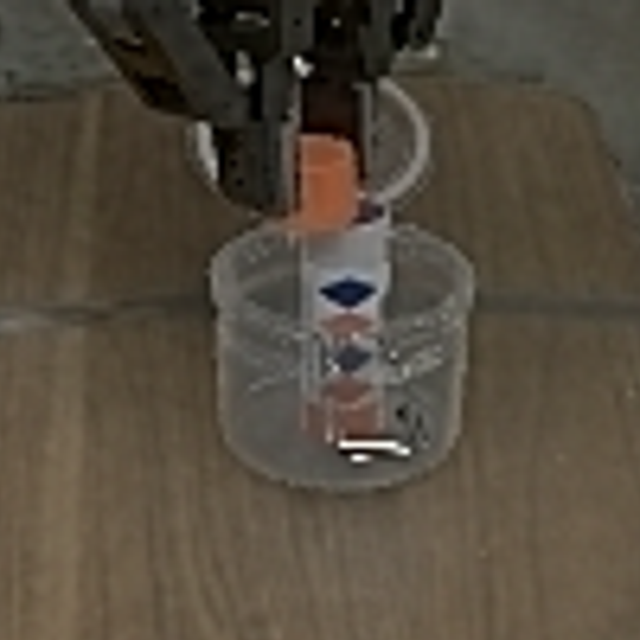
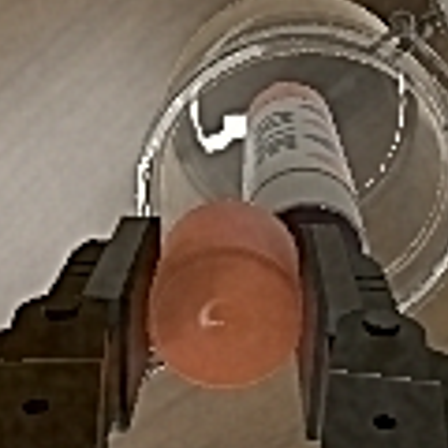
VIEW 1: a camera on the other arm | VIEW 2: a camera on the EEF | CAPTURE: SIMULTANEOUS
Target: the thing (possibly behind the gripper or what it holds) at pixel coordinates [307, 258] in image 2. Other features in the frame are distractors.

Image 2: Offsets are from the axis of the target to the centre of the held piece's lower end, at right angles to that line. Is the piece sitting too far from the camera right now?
No
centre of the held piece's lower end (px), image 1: (309, 213)
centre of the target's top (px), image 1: (345, 209)
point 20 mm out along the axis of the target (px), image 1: (346, 160)
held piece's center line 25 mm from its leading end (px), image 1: (305, 149)
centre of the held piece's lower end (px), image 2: (229, 264)
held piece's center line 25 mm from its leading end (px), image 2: (224, 322)
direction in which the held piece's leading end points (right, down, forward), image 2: [-0.02, -0.32, 0.95]
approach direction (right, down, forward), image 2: [-0.03, -0.37, 0.93]
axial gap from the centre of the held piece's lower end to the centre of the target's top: 5.3 mm
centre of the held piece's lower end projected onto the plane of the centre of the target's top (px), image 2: (230, 253)
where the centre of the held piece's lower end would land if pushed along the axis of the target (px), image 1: (309, 226)
